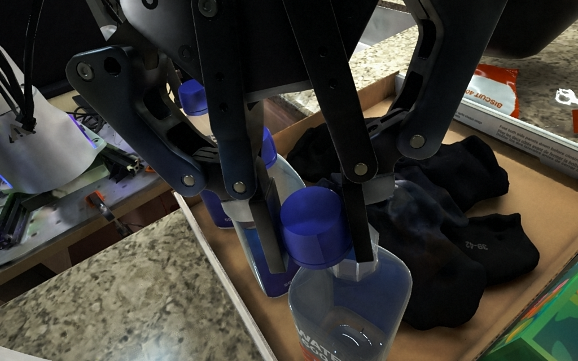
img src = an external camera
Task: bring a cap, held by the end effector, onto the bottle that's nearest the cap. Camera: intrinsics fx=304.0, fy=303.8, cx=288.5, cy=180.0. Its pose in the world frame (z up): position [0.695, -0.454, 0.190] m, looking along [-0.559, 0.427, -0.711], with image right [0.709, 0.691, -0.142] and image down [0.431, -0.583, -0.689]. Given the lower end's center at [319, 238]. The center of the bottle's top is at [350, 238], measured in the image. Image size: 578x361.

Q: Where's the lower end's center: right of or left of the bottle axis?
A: Left

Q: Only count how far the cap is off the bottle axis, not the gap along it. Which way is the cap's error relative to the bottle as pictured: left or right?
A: Left

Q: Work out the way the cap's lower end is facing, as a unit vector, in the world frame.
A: [0.07, 0.07, -1.00]

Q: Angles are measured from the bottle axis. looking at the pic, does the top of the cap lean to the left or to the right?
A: left

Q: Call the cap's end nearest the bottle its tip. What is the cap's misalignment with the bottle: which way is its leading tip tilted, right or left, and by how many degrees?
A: Right, 6 degrees

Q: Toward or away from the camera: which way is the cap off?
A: Toward the camera

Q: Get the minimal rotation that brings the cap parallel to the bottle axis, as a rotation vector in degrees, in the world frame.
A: [-4, 4, 0]

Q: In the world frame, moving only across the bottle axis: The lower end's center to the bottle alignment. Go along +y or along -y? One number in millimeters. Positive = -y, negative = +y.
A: -11.3

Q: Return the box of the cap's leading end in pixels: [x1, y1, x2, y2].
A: [285, 210, 354, 270]

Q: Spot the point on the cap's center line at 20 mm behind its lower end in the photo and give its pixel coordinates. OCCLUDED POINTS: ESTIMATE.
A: [310, 211]

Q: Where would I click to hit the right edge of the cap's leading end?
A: [354, 235]

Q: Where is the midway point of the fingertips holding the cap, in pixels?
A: [321, 254]

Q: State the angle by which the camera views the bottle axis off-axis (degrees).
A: 33°

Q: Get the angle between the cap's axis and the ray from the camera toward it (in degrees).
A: 34°

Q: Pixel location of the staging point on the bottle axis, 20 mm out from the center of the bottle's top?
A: [350, 211]

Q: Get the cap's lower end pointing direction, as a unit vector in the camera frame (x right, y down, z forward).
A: [0.24, 0.68, 0.69]

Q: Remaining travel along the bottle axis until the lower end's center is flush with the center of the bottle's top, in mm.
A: 4.5 mm

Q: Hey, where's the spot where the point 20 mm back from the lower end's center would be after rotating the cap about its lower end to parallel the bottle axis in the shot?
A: [315, 211]

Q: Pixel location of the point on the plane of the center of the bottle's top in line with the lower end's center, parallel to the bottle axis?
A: [319, 243]
